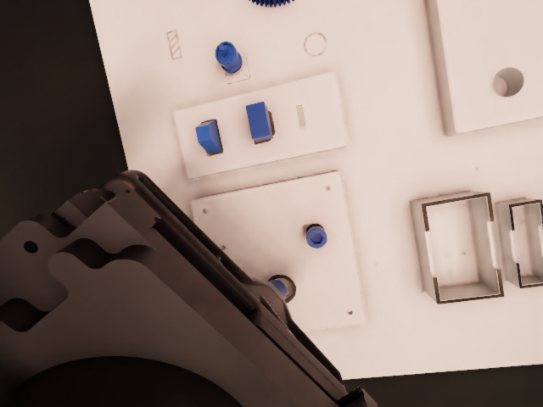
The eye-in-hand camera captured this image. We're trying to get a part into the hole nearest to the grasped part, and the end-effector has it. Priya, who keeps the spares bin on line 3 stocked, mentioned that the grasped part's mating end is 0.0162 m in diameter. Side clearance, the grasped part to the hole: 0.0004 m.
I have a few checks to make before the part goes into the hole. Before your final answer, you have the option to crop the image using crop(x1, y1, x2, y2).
crop(220, 260, 320, 360)
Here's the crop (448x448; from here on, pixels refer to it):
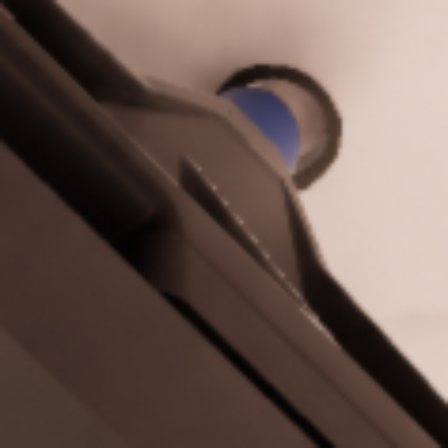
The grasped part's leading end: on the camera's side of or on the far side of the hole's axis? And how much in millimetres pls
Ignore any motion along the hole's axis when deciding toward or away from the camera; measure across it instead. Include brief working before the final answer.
Leading end at (250, 137), hole at (274, 129)
Gap along the axis ≈ 6.9 mm
Pushed straight in, it lands at (255, 119)
Its miss has a component of 4.2 px towards the camera
Scale that way ≈ 5.83 px/mm
Offset = 4.2 / 5.83 = 0.7 mm
So: 0.7 mm to the camera's side
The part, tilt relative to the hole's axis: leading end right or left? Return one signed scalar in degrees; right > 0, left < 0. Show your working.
Leading end at (250, 137)
10 mm back along its center line: (235, 155)
If it were straight, that would be at (242, 165)
The difference has a component of 8.8 px left
At about 6.71 px/mm, that's 8.8 / 6.71 = 1.3 mm
Its tail end leans asin(1.3 / 10) = 7° that way, so its leading end points right
So: +7
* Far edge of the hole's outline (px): (262, 178)
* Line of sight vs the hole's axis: 24°
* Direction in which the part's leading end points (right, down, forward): [0.23, 0.04, 0.97]
